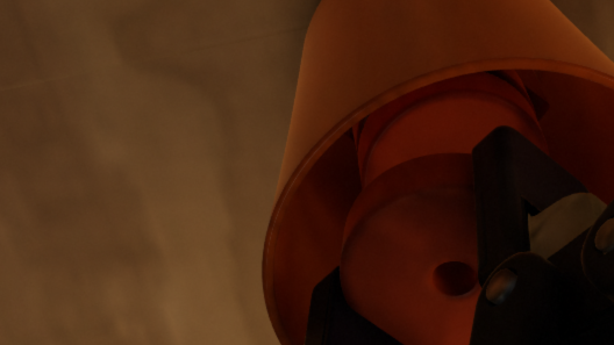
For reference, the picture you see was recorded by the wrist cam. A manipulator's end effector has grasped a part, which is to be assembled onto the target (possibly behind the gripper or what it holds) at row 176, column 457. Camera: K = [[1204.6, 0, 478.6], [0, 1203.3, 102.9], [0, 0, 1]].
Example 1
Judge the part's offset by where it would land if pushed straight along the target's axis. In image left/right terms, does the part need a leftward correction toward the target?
No
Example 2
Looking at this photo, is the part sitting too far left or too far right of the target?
It's sitting too far left.
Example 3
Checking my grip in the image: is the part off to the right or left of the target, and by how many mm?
Left, 3.7 mm
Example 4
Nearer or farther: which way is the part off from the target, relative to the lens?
Nearer
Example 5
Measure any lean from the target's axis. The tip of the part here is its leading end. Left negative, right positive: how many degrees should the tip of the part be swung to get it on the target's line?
-10°
